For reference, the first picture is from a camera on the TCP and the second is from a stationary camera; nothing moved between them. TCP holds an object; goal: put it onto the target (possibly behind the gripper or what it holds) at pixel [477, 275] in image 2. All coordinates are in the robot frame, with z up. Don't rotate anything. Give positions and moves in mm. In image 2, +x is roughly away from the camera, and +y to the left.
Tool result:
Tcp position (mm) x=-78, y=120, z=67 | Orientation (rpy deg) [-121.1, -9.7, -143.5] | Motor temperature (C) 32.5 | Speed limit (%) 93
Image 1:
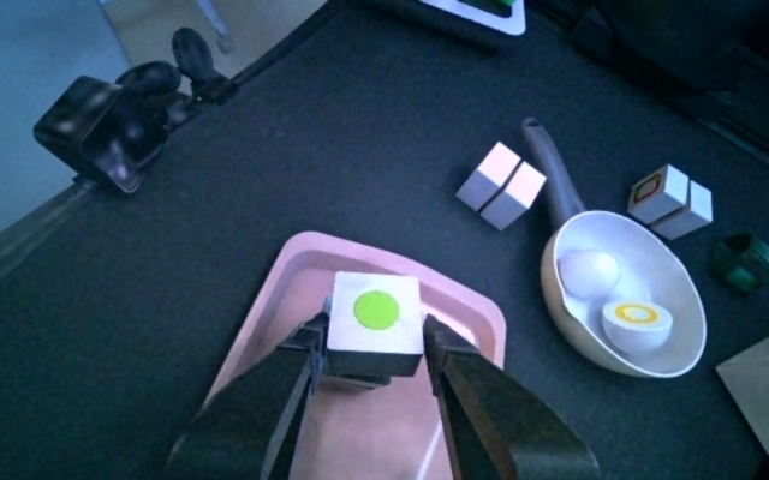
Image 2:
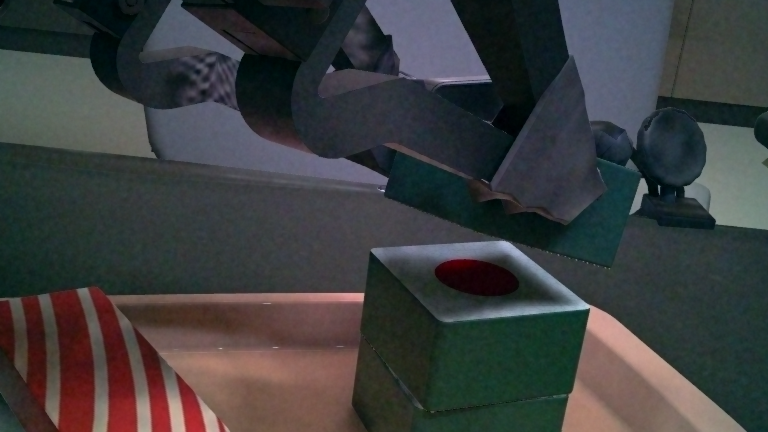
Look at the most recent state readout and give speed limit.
93%
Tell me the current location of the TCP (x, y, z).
x=-78, y=120, z=67
